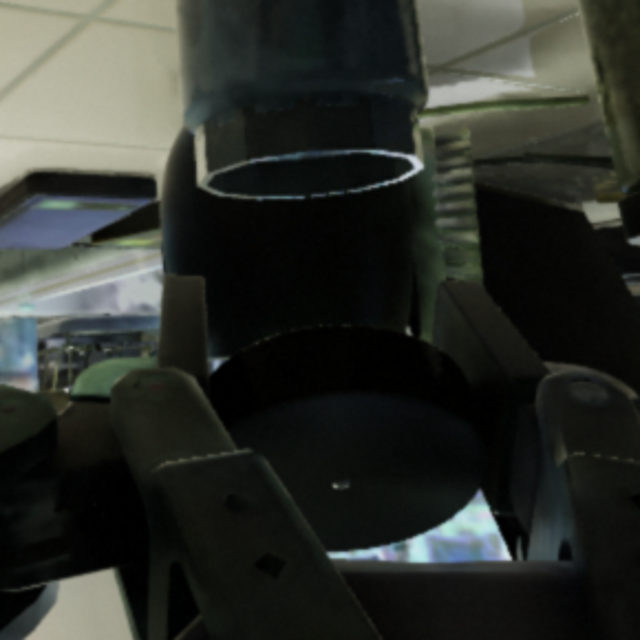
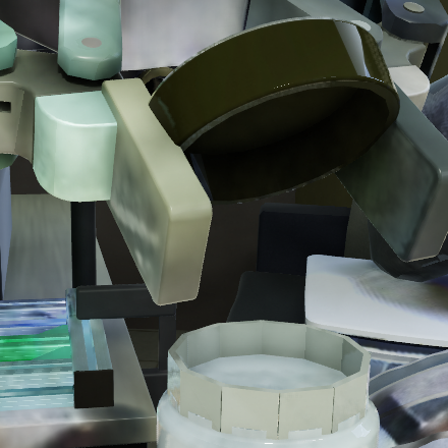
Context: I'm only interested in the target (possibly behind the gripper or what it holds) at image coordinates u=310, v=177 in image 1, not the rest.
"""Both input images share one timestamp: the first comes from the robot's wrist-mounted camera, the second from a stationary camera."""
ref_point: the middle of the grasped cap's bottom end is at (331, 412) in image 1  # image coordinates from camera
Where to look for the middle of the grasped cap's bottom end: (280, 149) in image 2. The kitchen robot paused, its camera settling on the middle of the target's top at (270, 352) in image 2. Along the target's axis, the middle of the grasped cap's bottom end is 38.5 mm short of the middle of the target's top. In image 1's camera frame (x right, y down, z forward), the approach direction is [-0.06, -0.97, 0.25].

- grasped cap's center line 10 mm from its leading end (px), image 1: (338, 468)
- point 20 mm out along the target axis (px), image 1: (321, 295)
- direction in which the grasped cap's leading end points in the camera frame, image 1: [0.00, -0.63, 0.78]
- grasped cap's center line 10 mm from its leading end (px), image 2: (263, 101)
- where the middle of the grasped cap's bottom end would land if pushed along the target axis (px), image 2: (271, 354)
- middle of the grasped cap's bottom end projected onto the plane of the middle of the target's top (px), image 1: (309, 178)

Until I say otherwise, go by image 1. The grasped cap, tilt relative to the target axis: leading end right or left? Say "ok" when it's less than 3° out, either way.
ok

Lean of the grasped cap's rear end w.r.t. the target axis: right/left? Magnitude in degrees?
right, 2°

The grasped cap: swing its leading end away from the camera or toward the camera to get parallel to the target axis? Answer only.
toward

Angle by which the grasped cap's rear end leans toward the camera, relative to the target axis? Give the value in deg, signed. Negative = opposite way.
+37

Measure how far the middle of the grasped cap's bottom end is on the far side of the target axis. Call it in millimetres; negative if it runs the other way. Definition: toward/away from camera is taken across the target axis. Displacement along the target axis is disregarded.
+0.8

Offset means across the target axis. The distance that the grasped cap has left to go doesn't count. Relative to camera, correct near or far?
Near

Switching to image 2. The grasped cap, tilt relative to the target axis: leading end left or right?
right
